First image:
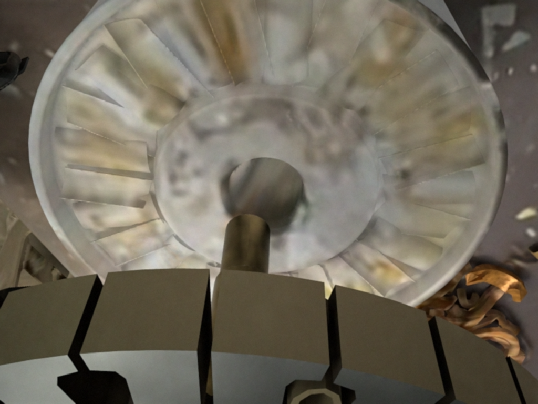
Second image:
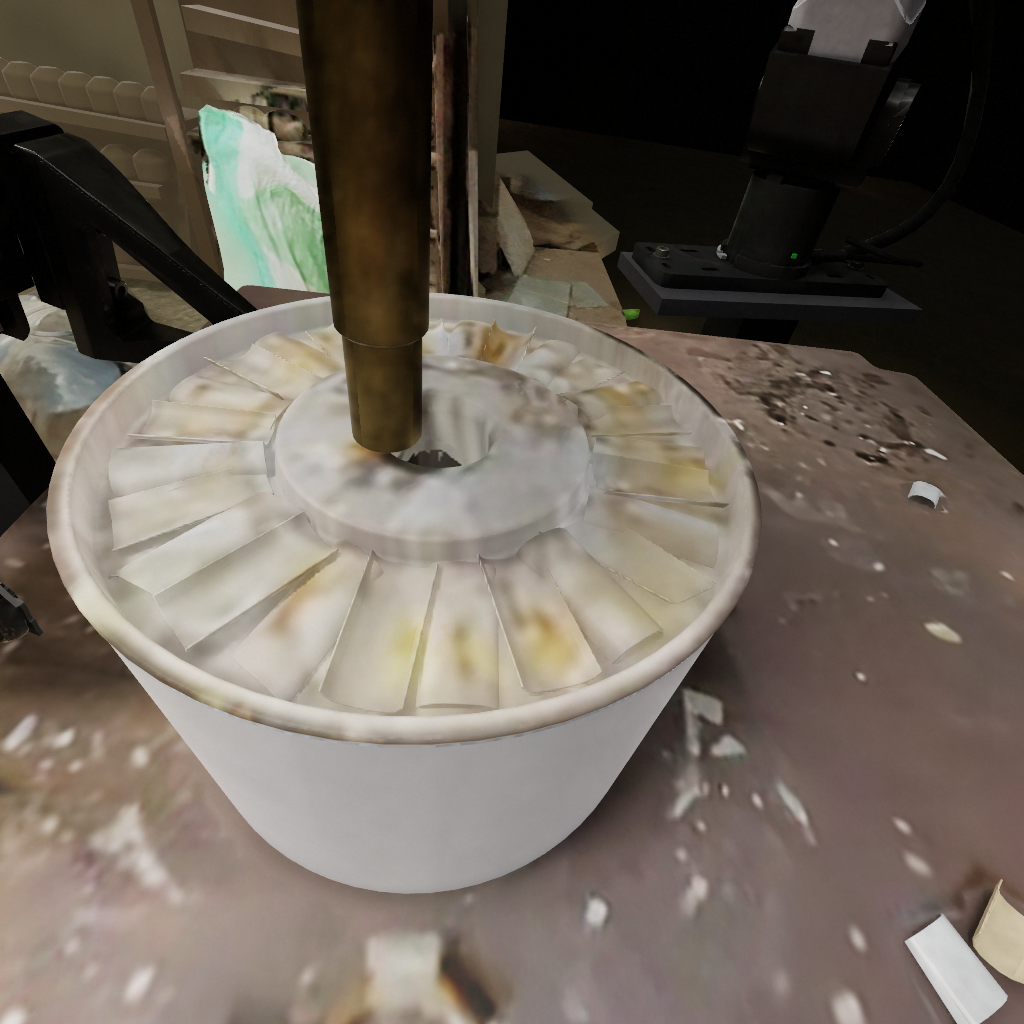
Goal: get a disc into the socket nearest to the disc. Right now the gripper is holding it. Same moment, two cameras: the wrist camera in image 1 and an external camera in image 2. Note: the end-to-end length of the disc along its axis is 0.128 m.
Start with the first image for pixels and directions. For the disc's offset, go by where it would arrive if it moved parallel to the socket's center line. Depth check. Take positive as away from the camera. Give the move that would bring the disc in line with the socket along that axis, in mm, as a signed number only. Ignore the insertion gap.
-11.4
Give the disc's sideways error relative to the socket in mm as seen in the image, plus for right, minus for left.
-4.1 mm
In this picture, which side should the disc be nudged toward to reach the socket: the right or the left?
It should be nudged toward the right.
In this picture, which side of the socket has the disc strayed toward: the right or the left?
It has strayed toward the left.
